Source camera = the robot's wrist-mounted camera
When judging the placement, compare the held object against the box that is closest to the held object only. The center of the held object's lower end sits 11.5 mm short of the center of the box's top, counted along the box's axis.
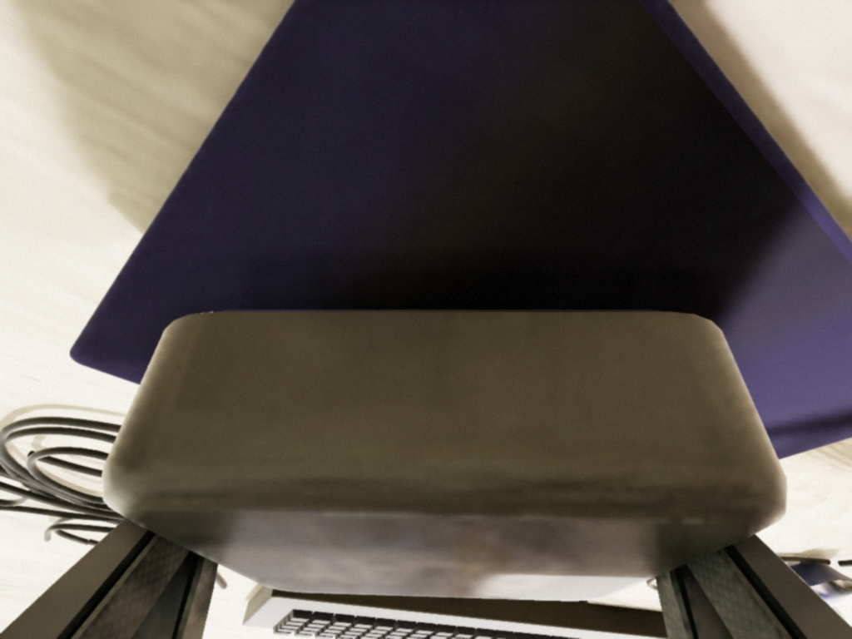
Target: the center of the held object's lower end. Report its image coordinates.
(437, 418)
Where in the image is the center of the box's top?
(513, 381)
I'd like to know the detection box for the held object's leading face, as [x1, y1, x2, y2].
[163, 302, 719, 482]
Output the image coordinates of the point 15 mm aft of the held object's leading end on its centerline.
(436, 489)
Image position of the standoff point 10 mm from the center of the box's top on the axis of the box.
(517, 418)
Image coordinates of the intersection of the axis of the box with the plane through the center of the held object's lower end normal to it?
(518, 424)
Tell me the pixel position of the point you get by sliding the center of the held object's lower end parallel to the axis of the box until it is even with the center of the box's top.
(438, 375)
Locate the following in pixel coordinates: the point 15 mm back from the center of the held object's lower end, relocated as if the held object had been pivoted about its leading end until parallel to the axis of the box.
(435, 486)
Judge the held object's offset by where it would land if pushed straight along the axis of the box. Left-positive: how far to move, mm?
-17 mm
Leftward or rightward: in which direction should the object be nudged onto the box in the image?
Rightward
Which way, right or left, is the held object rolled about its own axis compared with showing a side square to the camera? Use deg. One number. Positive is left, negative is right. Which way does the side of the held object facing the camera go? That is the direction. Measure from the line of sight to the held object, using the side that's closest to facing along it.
1.0
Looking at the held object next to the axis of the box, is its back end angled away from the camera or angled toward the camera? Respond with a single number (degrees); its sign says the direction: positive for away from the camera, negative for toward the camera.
5.9
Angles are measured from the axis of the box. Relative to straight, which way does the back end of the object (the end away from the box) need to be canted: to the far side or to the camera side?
Camera side
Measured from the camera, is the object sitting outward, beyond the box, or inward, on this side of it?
Inward
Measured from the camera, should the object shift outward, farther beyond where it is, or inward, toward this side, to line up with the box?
Outward
